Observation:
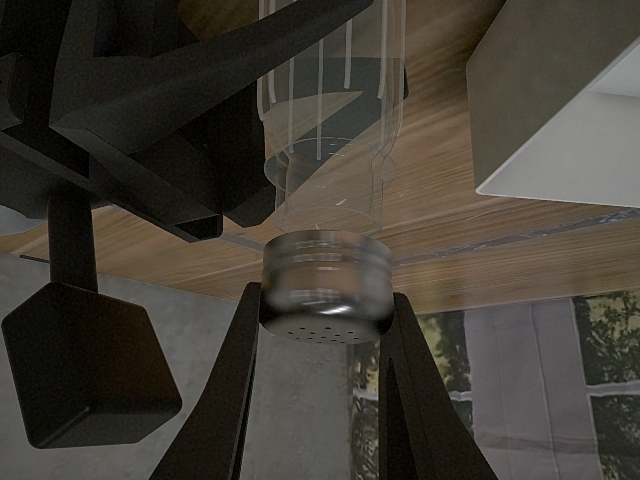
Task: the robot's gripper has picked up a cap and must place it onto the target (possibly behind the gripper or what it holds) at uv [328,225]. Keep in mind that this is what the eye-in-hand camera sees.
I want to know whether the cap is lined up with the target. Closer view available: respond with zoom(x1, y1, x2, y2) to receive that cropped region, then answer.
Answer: zoom(210, 130, 430, 350)
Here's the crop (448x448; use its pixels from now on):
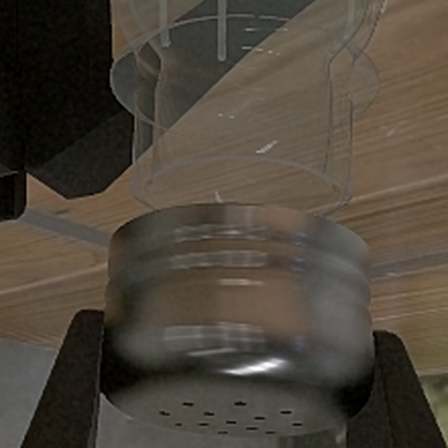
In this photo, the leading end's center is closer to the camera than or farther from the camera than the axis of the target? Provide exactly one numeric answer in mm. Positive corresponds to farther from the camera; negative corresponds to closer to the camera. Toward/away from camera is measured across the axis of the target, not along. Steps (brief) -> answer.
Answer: Leading end at (240, 256), target at (241, 194)
Gap along the axis ≈ 10.4 mm
Pushed straight on, it lands at (242, 179)
Its miss has a component of 14.5 px closer to the camera
Scale that way ≈ 2.64 px/mm
Offset = 14.5 / 2.64 = 5.5 mm
=> -5.5
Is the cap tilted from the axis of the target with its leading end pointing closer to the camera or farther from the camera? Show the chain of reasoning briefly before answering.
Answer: If it were straight, the cap would be seen about 73° from end-on
It's seen about 69° from end-on
Its tail end leans 73 - 69 = 4° closer to the camera, so its leading end points farther from the camera
=> farther
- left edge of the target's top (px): (130, 191)
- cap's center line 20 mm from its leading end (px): (231, 411)
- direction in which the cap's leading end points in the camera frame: [0.06, -0.92, 0.39]
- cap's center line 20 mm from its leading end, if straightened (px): (235, 414)
